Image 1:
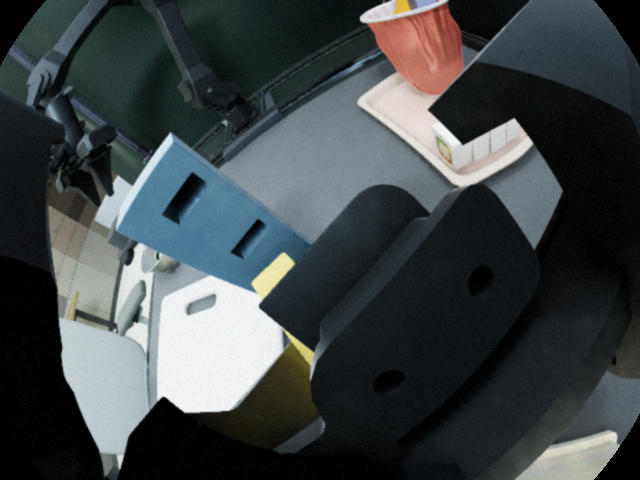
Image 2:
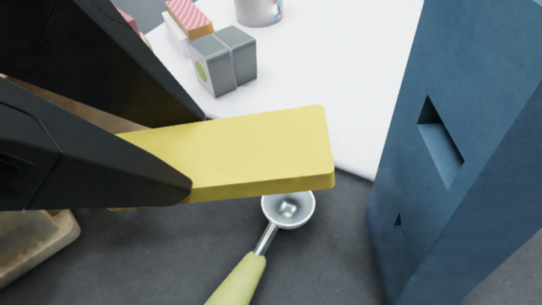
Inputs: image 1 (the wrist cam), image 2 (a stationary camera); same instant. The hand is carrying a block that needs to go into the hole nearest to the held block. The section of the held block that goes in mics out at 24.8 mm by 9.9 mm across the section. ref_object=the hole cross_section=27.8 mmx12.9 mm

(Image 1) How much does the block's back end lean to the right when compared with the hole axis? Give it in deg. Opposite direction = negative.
1
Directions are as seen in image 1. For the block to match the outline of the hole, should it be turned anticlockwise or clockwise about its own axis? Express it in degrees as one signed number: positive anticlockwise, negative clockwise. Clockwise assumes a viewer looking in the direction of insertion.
10
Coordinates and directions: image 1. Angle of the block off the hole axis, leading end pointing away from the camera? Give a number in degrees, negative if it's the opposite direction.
-7
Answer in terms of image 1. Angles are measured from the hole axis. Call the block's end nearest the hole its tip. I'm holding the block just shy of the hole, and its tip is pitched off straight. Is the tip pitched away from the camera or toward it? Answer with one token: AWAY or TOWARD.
TOWARD
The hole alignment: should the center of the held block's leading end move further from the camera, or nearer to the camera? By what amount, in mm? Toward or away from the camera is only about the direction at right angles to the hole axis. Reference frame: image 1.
0 mm
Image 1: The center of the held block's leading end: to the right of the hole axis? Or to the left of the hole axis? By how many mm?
0 mm
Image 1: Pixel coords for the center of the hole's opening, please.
(250, 239)
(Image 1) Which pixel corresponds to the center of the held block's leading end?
(271, 270)
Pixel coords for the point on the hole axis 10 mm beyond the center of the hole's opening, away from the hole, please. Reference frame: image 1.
(256, 248)
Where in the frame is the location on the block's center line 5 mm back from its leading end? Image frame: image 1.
(275, 276)
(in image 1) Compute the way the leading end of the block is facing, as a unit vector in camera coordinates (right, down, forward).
[-0.60, -0.58, 0.55]
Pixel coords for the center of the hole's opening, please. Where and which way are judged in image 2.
(436, 140)
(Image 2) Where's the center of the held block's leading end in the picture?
(330, 144)
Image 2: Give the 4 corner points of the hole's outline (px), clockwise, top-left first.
(427, 94), (464, 161), (447, 190), (416, 124)
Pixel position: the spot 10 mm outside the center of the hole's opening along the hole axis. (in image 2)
(403, 142)
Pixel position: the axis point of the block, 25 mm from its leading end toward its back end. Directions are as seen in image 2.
(250, 154)
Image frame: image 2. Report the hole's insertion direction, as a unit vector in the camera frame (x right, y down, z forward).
[1.00, -0.06, -0.04]
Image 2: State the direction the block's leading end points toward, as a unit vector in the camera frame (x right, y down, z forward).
[0.98, -0.13, -0.15]
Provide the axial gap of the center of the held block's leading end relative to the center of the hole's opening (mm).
32
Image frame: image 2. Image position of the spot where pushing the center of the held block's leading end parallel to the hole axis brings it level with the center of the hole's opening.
(437, 138)
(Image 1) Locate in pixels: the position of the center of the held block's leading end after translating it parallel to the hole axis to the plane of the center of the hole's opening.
(250, 240)
